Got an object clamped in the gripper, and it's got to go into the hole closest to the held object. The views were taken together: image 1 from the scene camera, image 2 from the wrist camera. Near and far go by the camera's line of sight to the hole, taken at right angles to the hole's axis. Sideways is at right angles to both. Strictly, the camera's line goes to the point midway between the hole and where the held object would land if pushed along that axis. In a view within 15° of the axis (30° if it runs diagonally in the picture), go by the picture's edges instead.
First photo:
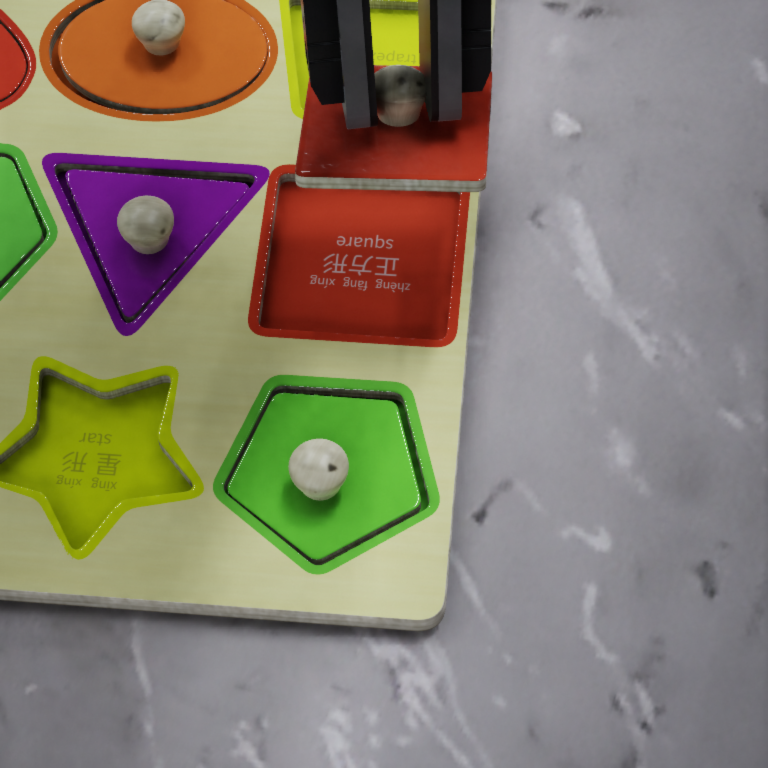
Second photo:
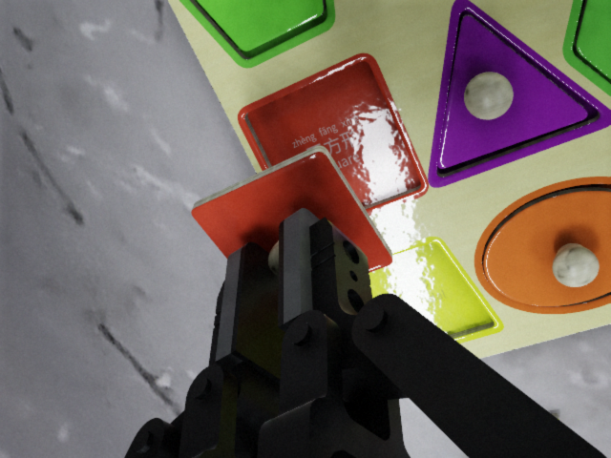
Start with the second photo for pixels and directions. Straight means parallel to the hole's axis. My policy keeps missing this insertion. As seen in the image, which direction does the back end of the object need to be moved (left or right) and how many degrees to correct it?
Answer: Left, 14 degrees
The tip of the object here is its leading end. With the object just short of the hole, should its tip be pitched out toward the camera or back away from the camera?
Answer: Back away from the camera
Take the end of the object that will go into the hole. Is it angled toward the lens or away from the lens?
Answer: Toward the lens
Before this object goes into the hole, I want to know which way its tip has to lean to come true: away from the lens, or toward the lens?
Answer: Away from the lens
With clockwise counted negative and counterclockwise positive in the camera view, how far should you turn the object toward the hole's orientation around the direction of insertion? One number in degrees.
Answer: -2°
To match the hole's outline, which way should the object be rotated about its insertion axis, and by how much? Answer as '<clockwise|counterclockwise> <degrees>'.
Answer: clockwise 2
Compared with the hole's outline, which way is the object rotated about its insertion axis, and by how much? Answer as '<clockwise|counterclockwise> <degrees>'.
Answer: counterclockwise 2
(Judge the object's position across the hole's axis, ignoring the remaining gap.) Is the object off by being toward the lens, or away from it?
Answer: Away from the lens, 12 mm.
